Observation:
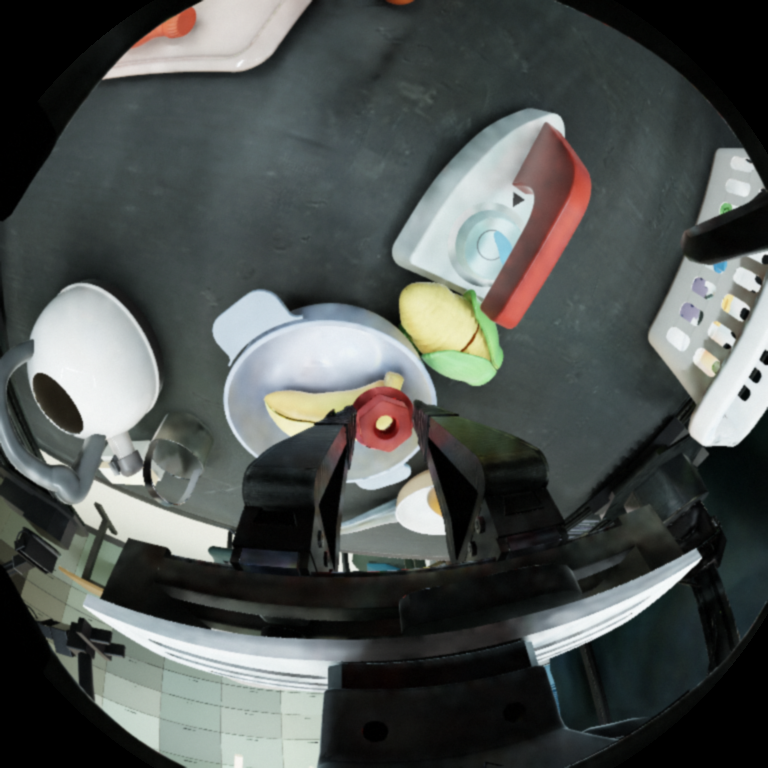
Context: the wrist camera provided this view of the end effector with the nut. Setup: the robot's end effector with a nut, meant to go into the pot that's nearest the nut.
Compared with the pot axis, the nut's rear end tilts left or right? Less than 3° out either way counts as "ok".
right
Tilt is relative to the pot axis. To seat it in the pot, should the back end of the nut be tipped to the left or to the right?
left
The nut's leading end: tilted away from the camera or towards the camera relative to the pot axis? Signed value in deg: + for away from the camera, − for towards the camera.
23
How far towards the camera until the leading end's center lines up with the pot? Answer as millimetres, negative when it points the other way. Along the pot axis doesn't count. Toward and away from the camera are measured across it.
-7.7
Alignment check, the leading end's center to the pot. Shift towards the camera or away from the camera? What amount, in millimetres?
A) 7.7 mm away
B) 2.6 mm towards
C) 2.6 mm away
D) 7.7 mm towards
A
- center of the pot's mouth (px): (329, 420)
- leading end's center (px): (381, 418)
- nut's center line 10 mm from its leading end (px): (385, 425)
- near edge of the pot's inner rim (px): (322, 325)
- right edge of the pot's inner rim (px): (432, 418)
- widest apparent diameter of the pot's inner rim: 203 px
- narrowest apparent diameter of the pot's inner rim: 154 px
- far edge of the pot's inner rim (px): (335, 481)
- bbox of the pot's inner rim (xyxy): [228, 326, 431, 480]
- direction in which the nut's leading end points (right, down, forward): [-0.17, -0.24, 0.96]
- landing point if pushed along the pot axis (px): (380, 409)
